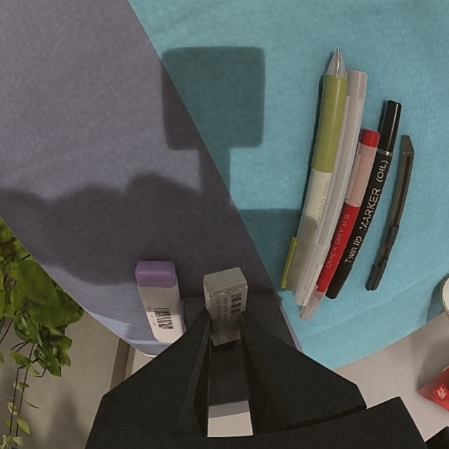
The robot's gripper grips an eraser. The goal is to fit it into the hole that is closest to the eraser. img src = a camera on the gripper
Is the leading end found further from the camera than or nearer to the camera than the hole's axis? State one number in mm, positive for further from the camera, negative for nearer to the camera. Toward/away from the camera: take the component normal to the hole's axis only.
0
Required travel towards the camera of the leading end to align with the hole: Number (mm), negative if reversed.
0
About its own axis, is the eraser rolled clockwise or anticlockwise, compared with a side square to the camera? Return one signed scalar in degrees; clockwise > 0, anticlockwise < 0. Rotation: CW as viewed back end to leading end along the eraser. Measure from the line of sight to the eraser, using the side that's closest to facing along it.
-19
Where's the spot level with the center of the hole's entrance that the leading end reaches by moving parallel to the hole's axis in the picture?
(224, 340)
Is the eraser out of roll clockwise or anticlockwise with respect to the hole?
anticlockwise
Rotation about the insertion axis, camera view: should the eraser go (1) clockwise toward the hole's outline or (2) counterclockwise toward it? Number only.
1
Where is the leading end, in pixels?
(225, 336)
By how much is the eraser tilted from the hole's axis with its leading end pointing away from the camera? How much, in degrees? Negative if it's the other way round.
2
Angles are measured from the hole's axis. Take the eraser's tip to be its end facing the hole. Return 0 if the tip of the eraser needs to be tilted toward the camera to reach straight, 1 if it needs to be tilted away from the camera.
0
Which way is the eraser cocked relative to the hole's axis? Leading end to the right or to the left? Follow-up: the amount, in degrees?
3° right
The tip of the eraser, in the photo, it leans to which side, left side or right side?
right
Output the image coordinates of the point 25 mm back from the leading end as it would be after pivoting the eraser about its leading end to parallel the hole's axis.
(228, 312)
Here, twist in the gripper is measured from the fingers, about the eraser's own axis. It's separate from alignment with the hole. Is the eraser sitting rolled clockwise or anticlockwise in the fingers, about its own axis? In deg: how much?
17° anticlockwise
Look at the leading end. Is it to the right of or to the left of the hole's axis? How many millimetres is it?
0 mm
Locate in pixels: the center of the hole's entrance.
(224, 340)
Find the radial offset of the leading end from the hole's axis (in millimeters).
0
